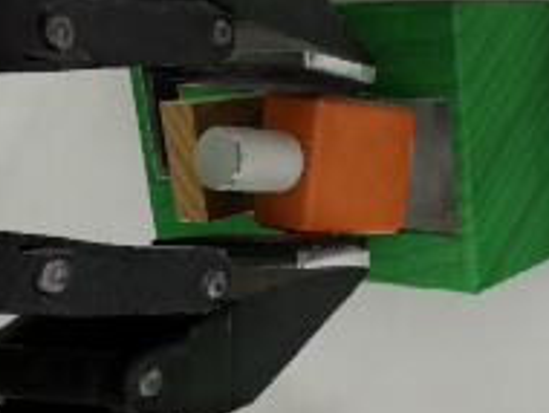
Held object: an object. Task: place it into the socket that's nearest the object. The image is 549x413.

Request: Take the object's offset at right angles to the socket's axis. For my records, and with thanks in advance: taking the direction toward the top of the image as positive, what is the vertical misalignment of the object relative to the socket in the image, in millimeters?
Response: +1 mm

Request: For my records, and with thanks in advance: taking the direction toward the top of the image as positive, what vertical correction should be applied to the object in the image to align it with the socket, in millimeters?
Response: -1 mm

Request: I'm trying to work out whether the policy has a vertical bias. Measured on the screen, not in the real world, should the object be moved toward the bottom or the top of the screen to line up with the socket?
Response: Bottom

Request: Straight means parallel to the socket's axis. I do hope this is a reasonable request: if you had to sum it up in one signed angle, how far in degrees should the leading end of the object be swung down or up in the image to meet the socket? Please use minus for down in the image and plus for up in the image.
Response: +12°

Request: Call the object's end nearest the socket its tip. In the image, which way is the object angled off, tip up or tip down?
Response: Tip down

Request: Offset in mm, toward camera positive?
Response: -4 mm

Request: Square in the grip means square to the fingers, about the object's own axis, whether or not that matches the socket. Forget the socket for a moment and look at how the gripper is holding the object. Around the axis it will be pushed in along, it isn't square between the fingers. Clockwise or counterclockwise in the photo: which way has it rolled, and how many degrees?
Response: clockwise, 6 degrees

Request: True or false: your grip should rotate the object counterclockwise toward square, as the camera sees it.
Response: True

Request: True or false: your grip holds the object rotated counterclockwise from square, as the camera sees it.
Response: False

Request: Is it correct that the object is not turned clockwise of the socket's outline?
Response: No

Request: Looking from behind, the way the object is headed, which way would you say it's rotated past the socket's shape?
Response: Clockwise.

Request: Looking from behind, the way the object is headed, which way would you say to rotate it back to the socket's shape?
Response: Counterclockwise.
